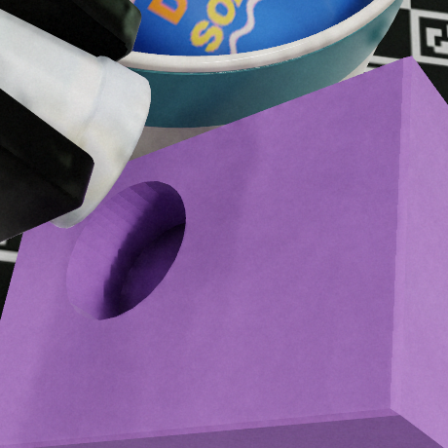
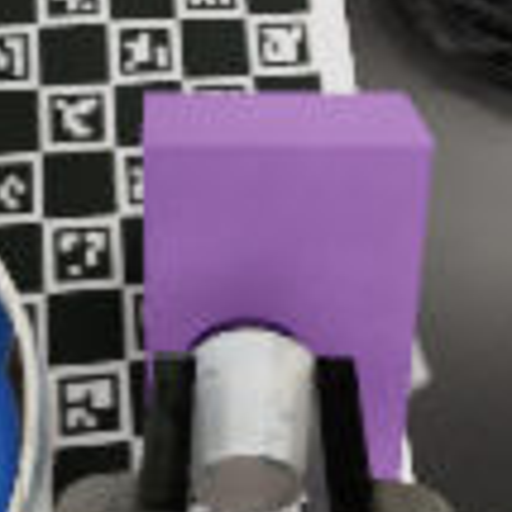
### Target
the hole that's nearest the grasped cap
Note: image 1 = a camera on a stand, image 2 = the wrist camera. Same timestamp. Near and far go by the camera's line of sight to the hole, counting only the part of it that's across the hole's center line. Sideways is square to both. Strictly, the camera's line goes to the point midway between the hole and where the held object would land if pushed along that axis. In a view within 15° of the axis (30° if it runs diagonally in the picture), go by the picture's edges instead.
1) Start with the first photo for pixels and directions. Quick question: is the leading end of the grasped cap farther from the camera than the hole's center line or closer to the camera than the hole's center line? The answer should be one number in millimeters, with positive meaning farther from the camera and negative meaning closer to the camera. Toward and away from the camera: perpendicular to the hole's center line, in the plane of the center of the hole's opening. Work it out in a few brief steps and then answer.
The first photo: leading end at [103, 154], hole at [123, 248]
The second photo: leading end at [250, 373], hole at [244, 374]
Let g be the gap along the axis, d the offset away from the first photo's camera, and s the offset downward in the first photo
s ≈ -10.1 mm
In the first photo it looks 10.3 mm out along the axis: 0.8 g + 0.6 d + 0.03 s = 10.3
In the second photo it looks 0.9 mm across the axis (right is positive): -0.71 d + 0.7 s = 0.9
Solving: g = 21.7 mm, d = -11.2 mm
Answer: -11.2
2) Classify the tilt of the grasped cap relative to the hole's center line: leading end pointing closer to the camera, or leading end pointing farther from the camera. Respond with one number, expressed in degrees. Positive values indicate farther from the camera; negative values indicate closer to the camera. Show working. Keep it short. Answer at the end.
If it were straight, the grasped cap would be seen about 58° from end-on
It's seen about 73° from end-on
Its back end leans 73 - 58 = 15° farther from the camera, so its leading end points closer to the camera
Answer: -15
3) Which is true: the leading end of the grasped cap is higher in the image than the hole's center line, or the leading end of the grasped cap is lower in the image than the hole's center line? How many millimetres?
higher, 10.1 mm
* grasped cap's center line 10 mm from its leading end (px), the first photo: [45, 119]
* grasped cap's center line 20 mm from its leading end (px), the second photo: [248, 467]
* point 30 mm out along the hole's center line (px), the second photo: [255, 471]
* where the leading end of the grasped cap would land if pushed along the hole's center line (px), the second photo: [242, 311]
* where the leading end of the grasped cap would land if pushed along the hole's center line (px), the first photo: [191, 224]
